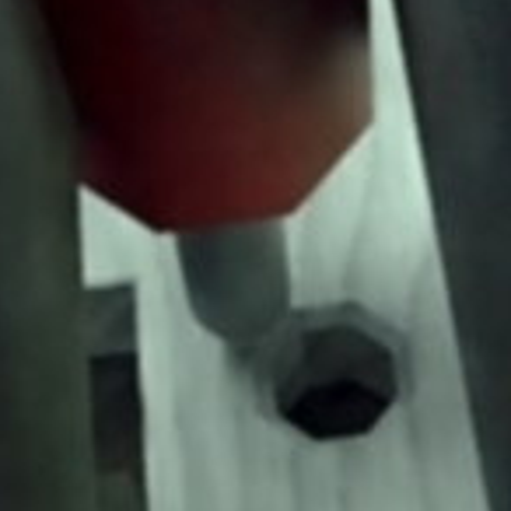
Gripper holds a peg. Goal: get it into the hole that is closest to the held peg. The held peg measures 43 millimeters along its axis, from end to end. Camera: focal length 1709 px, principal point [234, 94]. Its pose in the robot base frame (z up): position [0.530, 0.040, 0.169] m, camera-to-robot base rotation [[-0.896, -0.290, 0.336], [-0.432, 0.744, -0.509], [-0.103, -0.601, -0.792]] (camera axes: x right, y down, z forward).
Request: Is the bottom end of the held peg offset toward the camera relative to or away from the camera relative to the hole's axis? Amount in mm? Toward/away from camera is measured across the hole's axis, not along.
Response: Away, 4 mm
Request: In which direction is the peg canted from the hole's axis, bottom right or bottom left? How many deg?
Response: Left, 1.1 degrees
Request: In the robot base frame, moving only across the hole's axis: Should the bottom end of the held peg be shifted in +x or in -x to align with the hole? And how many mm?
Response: -x, 6 mm
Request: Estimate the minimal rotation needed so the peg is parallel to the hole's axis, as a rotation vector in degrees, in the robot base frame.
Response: [1, 2, 0]
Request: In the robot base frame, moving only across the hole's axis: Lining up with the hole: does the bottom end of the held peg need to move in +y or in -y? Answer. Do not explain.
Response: +y
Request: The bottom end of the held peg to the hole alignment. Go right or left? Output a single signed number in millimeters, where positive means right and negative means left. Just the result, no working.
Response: +5
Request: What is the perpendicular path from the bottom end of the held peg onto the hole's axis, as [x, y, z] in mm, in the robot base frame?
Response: [-5.9, 0.7, 0.0]
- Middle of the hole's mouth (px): [332, 373]
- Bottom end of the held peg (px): [244, 325]
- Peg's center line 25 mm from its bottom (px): [203, 70]
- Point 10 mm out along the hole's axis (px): [321, 283]
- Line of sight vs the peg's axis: 28.5 degrees
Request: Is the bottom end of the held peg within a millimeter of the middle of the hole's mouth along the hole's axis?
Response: Yes
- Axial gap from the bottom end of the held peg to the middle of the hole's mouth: 0 mm
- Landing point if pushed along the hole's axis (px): [245, 328]
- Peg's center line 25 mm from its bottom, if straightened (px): [192, 61]
